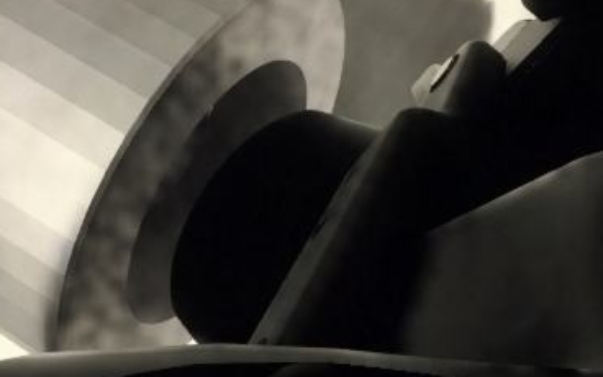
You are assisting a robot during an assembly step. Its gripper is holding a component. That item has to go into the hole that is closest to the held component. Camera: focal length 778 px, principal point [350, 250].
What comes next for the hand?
Tilt the component's rear end 3° toward the top of the picture and 11° to the far side, pivoting on its leading end. Move the component 1 mm toward the top of the picture and 3 mm to the far side. Then guide it straight in.
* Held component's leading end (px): [261, 222]
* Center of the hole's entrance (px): [225, 196]
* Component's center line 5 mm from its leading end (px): [280, 235]
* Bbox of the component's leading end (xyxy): [165, 106, 340, 328]
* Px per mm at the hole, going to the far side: 1.8
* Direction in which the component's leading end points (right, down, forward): [-0.78, -0.51, 0.36]
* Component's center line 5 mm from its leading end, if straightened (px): [283, 235]
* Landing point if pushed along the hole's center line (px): [218, 196]
